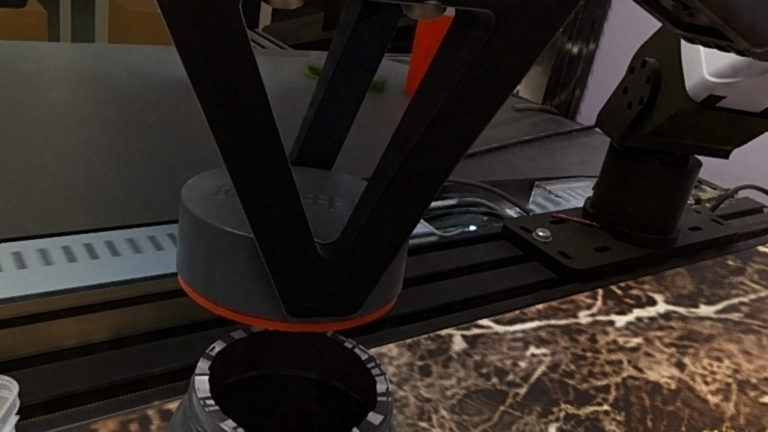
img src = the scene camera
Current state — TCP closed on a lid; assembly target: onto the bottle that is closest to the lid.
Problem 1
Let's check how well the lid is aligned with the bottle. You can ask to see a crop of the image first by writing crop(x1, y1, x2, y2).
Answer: crop(80, 42, 470, 432)
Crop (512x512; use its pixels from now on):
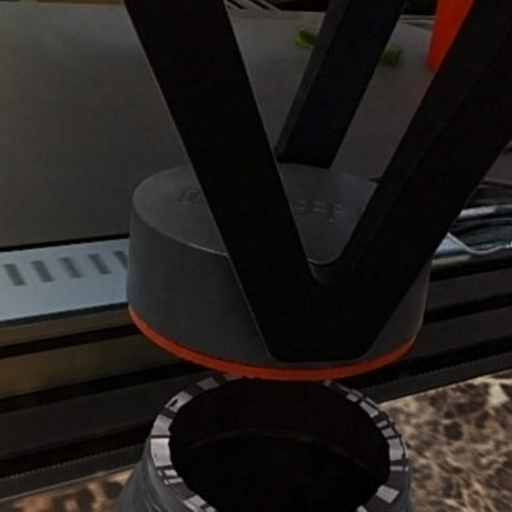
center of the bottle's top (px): x=282, y=442
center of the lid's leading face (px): x=276, y=308
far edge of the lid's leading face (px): x=286, y=254
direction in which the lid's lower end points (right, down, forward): [-0.15, 0.93, 0.34]
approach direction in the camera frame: [-0.18, 0.89, 0.41]
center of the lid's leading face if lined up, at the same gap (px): x=296, y=357
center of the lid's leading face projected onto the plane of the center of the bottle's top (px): x=265, y=388
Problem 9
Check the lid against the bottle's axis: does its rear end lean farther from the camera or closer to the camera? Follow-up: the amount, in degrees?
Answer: 5° farther
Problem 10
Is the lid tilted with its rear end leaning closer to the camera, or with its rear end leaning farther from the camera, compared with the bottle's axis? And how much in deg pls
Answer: 5° farther
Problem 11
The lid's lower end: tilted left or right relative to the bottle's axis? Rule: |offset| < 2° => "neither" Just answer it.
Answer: neither
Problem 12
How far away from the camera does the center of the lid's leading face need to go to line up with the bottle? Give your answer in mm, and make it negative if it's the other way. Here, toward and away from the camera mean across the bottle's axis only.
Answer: -14.5
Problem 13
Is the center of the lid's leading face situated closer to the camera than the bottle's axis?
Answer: no
